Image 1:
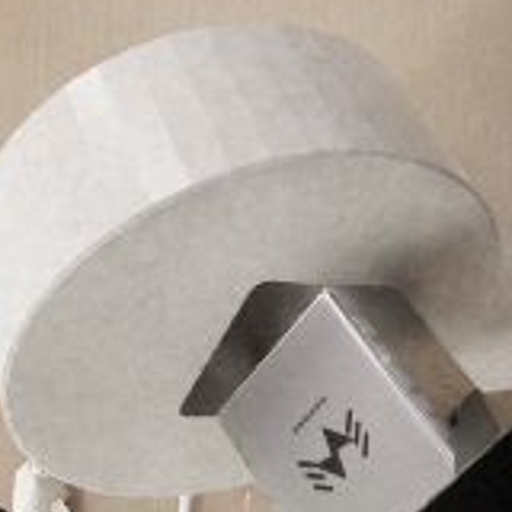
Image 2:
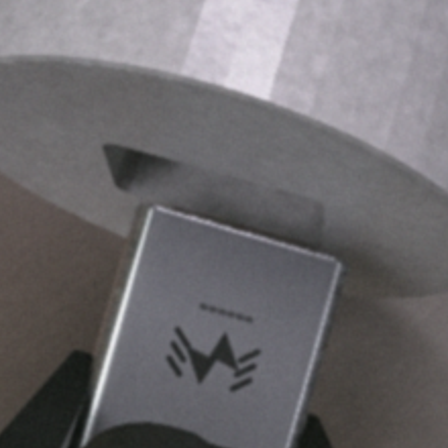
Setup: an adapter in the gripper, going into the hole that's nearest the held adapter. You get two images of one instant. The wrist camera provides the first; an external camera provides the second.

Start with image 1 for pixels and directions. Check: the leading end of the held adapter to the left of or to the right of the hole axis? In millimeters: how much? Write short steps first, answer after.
Leading end at (306, 351), hole at (271, 354)
Gap along the axis ≈ 4.9 mm
Pushed straight in, it lands at (298, 334)
Its miss has a component of 33.0 px to the right
Scale that way ≈ 4.62 px/mm
Offset = 33.0 / 4.62 = 7.1 mm
Answer: right, 7.1 mm

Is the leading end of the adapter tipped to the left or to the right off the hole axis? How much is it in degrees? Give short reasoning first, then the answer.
Leading end at (306, 351)
30 mm back along its center line: (387, 464)
If it were straight, that would be at (361, 469)
The difference has a component of 26.2 px to the right
At about 5.06 px/mm, that's 26.2 / 5.06 = 5.2 mm
Its back end leans asin(5.2 / 30) = 10° that way, so its leading end points to the left
Answer: left, 10°

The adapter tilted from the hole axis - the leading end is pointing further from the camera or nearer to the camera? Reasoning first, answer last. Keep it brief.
If it were straight, the adapter would be seen about 57° from end-on
It's seen about 67° from end-on
Its back end leans 67 - 57 = 10° further from the camera, so its leading end points nearer to the camera
Answer: nearer

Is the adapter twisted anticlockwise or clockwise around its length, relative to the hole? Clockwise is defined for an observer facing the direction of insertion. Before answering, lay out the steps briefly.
Across its leading end, its midline runs from (250, 415) to (368, 282)
Matched to the hole, that would run from (263, 412) to (354, 283)
So it's rolled about 12° clockwise
Answer: clockwise

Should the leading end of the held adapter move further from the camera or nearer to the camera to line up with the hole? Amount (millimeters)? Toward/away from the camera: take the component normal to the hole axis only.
further, 2.6 mm

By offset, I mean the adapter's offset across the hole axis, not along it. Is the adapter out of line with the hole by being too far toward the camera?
Yes

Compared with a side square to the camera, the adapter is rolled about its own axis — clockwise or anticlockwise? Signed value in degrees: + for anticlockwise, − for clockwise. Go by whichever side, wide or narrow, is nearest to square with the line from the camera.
30

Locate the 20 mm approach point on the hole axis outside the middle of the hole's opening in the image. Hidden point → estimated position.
(303, 428)

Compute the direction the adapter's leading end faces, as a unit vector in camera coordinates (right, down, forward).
[-0.55, -0.74, 0.39]

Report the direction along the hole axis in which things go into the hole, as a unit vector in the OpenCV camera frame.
[-0.37, -0.74, 0.56]

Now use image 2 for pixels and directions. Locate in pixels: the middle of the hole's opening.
(215, 195)

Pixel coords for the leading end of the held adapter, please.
(241, 232)

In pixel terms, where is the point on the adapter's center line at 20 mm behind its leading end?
(213, 329)

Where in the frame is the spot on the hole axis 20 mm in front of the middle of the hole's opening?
(186, 289)

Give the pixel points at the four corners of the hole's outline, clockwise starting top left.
(100, 140), (325, 202), (321, 246), (116, 189)

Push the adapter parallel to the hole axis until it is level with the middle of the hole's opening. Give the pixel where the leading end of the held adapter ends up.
(248, 210)

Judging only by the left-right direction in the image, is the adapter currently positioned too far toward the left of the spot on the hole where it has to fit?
No

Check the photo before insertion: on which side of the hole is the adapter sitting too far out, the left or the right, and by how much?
The right, 7.1 mm
